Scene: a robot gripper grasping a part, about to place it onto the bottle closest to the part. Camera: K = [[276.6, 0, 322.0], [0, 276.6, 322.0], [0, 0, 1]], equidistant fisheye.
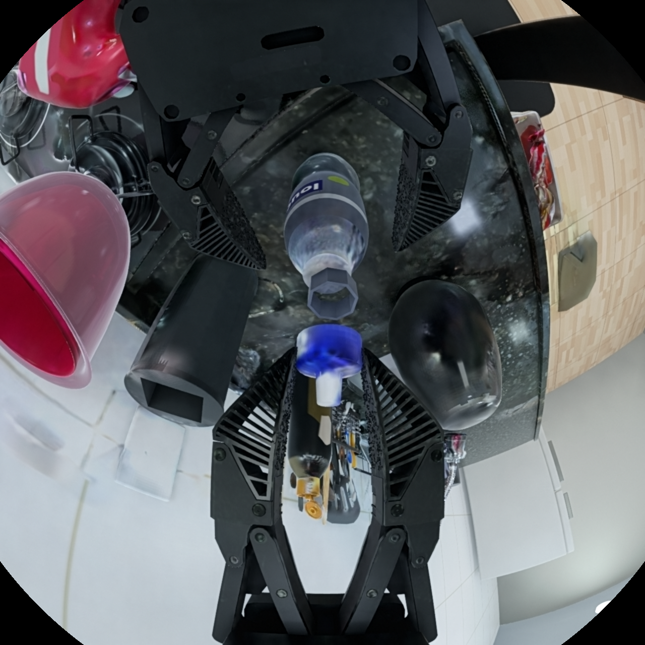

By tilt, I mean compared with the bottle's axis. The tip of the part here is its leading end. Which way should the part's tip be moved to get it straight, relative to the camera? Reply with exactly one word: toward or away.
away
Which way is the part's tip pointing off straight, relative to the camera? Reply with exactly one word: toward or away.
toward
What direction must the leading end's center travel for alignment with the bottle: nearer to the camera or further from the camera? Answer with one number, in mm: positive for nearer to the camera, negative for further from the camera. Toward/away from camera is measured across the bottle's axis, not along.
10.6
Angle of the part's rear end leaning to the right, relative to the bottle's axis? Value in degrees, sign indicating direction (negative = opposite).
-1
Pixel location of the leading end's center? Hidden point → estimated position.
[329, 339]
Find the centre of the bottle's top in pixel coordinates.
[332, 301]
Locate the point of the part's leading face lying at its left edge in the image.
[297, 339]
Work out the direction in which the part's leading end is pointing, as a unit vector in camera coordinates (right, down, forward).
[0.02, -0.87, 0.50]
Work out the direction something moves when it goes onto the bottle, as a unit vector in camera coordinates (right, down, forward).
[0.01, -0.70, 0.72]
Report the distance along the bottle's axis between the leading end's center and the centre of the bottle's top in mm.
14.4 mm
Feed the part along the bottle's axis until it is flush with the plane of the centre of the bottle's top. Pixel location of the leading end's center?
[328, 318]
